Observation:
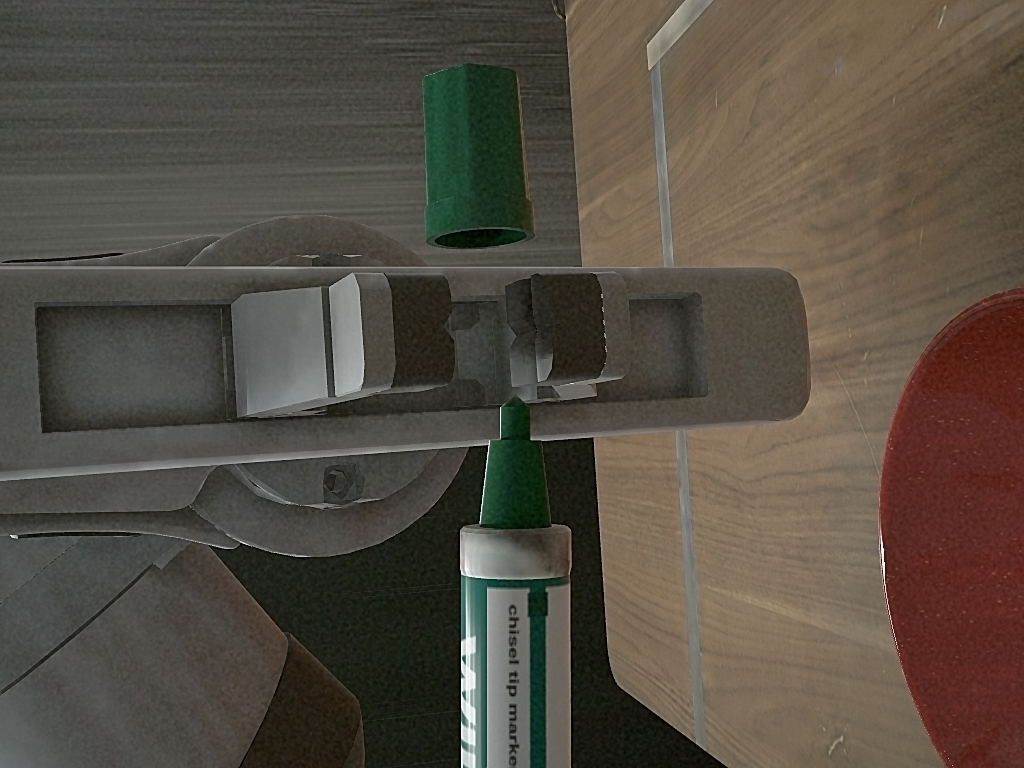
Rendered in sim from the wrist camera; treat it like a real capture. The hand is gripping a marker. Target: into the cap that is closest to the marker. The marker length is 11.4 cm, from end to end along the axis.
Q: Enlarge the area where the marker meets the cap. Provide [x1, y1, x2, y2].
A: [240, 180, 740, 680]
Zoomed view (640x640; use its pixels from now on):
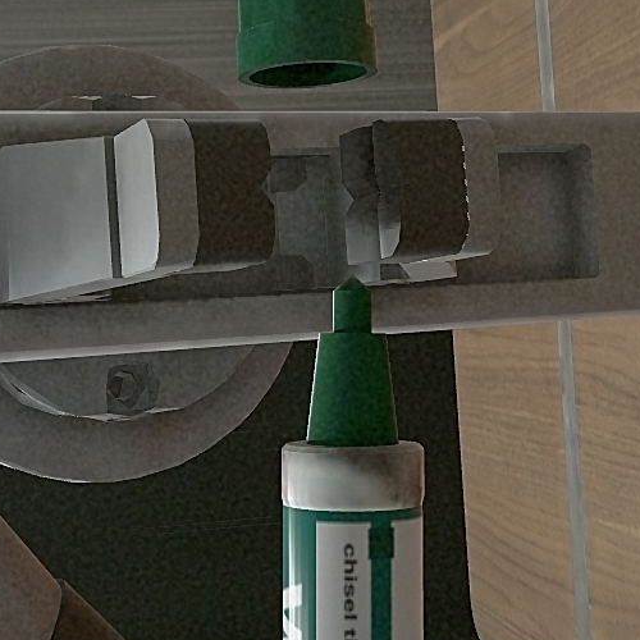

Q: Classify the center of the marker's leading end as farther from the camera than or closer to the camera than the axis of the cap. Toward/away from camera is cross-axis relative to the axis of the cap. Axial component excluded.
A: closer

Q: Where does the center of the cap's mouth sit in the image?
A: (308, 75)

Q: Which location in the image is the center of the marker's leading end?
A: (352, 274)

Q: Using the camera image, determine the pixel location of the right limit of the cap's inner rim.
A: (367, 71)

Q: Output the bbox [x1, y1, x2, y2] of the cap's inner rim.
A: [249, 62, 367, 86]

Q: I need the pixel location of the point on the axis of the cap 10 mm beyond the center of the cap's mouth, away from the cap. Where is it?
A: (313, 153)

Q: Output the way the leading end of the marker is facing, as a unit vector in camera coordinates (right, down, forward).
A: [0.00, -1.00, 0.06]

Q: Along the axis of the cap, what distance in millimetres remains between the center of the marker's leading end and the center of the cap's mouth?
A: 25.9 mm

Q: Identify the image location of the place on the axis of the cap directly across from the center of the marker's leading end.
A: (320, 280)

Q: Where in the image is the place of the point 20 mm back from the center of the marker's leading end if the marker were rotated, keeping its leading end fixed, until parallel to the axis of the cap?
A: (363, 443)

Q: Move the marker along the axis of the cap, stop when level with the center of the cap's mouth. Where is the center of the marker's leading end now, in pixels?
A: (338, 59)
